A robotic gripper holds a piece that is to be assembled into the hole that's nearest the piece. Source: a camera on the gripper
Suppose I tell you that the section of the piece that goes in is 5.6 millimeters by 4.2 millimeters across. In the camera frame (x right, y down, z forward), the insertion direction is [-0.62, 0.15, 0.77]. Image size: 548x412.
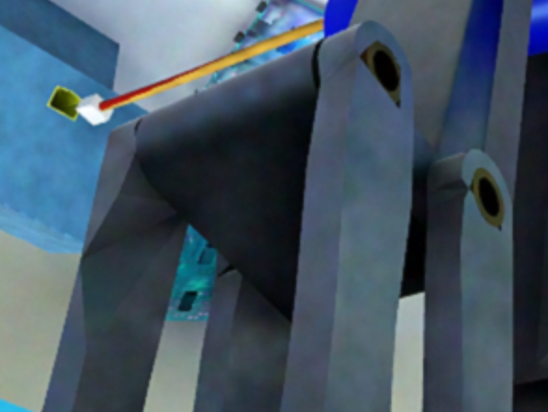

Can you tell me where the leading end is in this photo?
[87, 111]

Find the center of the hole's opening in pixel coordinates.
[66, 102]

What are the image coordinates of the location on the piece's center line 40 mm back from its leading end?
[211, 79]

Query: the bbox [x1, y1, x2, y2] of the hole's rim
[50, 88, 80, 117]

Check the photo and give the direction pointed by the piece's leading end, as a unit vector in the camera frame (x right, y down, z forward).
[-0.75, 0.19, 0.63]

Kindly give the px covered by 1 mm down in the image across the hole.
4.5

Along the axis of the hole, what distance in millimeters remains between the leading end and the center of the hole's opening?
5.5 mm

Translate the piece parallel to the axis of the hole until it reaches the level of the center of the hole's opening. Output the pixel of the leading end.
[76, 114]

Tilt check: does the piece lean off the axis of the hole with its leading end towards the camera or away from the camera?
towards

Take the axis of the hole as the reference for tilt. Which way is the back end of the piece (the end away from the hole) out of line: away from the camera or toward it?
Away from the camera

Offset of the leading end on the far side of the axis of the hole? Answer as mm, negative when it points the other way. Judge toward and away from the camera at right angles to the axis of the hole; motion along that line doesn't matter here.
+1.7

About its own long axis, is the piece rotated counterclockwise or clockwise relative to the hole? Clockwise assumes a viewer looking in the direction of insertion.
clockwise
